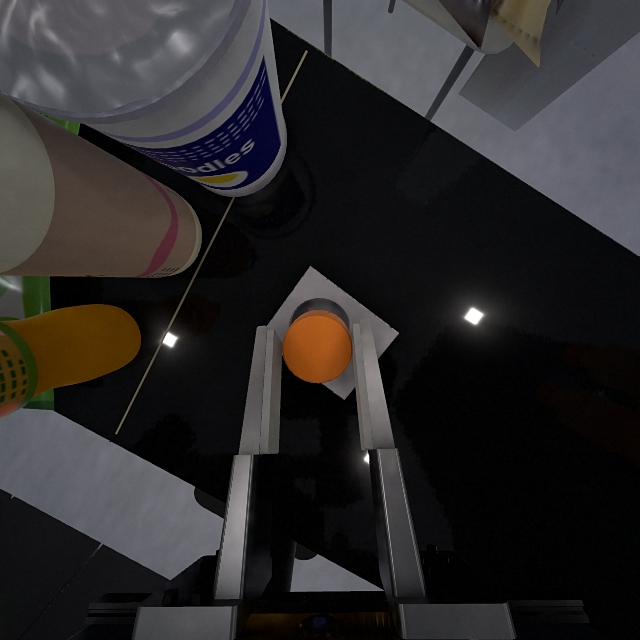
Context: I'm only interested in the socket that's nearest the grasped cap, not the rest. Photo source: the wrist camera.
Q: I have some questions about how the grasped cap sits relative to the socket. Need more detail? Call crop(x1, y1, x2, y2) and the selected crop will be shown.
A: crop(250, 260, 370, 380)
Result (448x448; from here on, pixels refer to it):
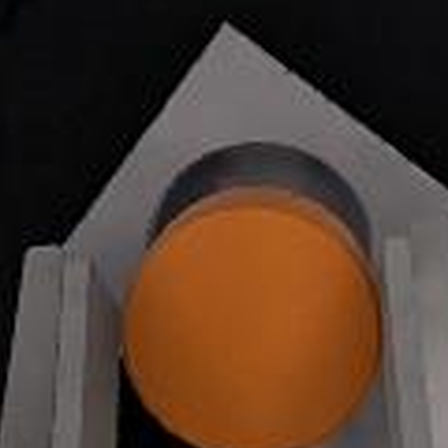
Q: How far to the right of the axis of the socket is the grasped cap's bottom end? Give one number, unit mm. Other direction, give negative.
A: 0
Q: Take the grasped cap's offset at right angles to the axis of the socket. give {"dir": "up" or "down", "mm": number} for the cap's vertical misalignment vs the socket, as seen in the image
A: {"dir": "down", "mm": 3}
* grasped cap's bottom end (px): [256, 303]
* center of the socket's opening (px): [258, 257]
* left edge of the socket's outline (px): [143, 256]
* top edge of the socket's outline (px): [258, 141]
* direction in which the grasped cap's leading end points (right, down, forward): [0.04, -0.15, 0.99]
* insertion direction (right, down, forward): [0.04, -0.15, 0.99]
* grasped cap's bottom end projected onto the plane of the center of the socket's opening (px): [262, 275]
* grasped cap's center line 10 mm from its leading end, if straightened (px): [253, 321]
